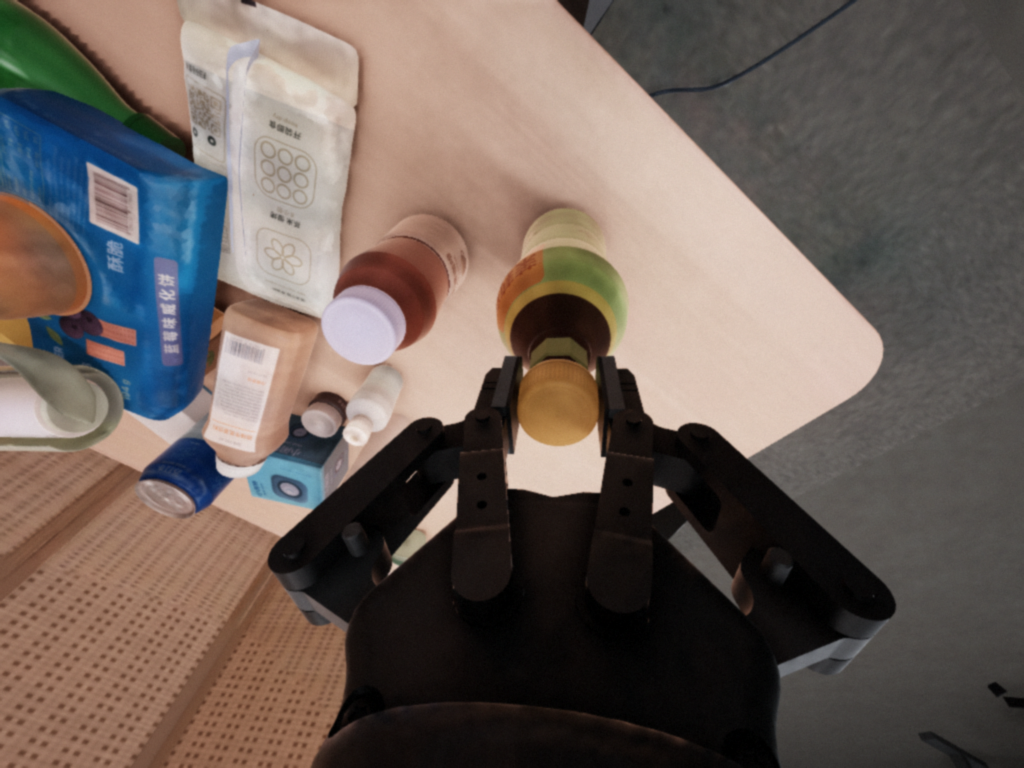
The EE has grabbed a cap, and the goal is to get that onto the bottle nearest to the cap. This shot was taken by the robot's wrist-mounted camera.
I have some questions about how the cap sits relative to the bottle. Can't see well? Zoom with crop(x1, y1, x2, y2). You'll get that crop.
crop(510, 320, 620, 430)
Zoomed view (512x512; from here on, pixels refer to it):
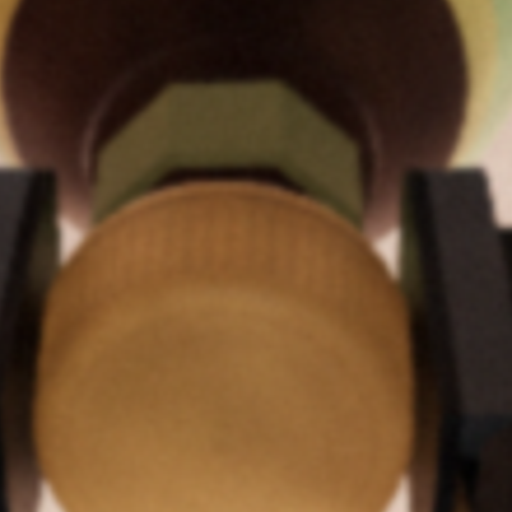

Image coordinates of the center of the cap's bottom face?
[224, 339]

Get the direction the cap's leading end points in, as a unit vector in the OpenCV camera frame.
[0.12, -0.50, 0.86]

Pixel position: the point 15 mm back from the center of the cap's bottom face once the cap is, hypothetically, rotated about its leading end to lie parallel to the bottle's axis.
[221, 448]

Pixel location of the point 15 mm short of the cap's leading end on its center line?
[221, 435]

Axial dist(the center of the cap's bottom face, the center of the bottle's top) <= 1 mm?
No

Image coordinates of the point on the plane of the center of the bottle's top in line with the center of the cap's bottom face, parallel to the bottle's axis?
[226, 270]

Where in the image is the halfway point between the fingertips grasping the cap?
[226, 294]

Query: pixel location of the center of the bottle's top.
[226, 267]

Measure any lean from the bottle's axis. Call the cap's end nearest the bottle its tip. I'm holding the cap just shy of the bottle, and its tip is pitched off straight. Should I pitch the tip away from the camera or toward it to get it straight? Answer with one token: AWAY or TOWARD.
TOWARD
